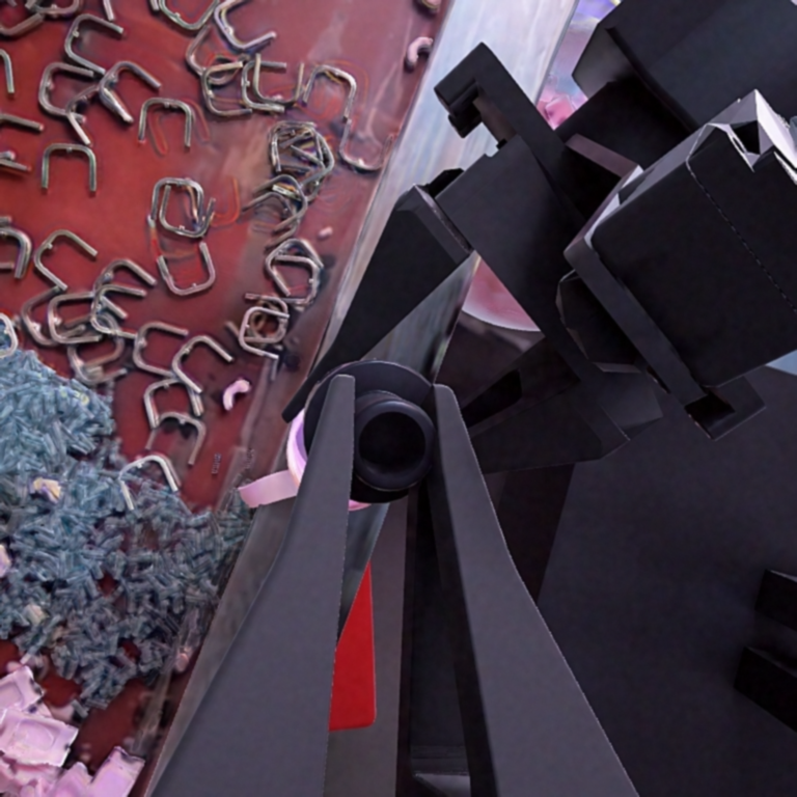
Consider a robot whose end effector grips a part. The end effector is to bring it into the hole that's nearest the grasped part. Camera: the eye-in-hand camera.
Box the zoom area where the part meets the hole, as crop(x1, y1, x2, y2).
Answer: crop(220, 260, 500, 540)
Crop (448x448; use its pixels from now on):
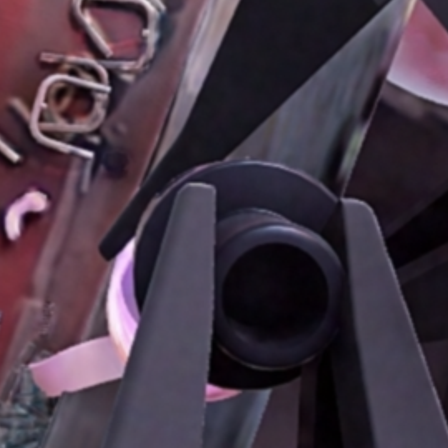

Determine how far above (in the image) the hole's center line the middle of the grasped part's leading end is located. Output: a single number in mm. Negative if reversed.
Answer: 9.6

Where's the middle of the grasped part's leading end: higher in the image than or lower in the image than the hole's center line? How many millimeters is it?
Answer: Higher, 9.6 mm

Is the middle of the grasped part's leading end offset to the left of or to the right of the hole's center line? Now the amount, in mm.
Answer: Right, 2.5 mm
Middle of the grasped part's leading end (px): (227, 255)
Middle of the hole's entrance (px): (201, 308)
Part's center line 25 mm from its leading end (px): (245, 271)
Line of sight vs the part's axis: 7 degrees
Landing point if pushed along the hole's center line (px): (216, 249)
